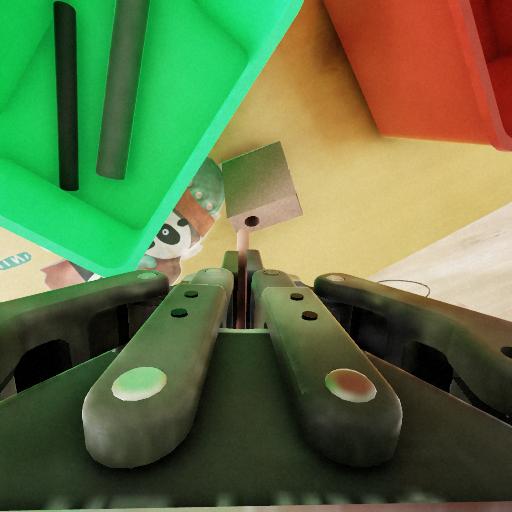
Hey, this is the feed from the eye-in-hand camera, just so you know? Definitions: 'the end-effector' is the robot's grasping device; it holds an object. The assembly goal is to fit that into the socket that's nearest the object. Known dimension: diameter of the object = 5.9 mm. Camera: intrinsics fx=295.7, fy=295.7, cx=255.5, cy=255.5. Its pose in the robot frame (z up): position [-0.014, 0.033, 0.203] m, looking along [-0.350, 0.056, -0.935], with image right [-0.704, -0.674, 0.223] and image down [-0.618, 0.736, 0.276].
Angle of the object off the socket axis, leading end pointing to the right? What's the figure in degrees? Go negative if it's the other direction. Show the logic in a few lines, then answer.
Leading end at [243, 231]
30 mm back along its center line: [241, 281]
If it were straight, that would be at [250, 282]
The difference has a component of 8.6 px to the left
At about 2.29 px/mm, that's 8.6 / 2.29 = 3.8 mm
Its rear end leans asin(3.8 / 30) = 7° that way, so its leading end points to the right
So: +7

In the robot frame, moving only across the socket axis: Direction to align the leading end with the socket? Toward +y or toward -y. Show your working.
Move to the right ≈ 5.1 mm, along [-0.61, -0.78, 0.17]
Move further from the camera ≈ 0.2 mm, along [-0.70, 0.42, -0.58]
y: 5.1 × -0.78 + 0.2 × 0.42 = -3.9 mm
So: -y

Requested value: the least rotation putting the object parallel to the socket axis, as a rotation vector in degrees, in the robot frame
[4, -5, 5]

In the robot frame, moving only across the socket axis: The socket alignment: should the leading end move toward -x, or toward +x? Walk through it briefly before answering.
Move to the right ≈ 5.1 mm, along [-0.61, -0.78, 0.17]
Move further from the camera ≈ 0.2 mm, along [-0.70, 0.42, -0.58]
x: 5.1 × -0.61 + 0.2 × -0.7 = -3.3 mm
So: -x

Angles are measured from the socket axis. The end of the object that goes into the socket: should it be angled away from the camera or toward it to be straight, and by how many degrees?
Toward the camera, 2°

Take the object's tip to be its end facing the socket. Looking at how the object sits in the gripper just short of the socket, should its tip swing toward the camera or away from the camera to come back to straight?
Its tip should swing 2° toward the camera.

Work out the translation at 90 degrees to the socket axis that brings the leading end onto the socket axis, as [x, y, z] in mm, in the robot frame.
[-3.3, -3.9, 0.7]
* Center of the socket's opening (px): [252, 221]
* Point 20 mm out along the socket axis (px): [257, 252]
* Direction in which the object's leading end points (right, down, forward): [0.00, -0.78, 0.62]
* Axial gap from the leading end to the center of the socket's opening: 6.0 mm
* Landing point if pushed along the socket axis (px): [242, 222]
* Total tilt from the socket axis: 8 degrees
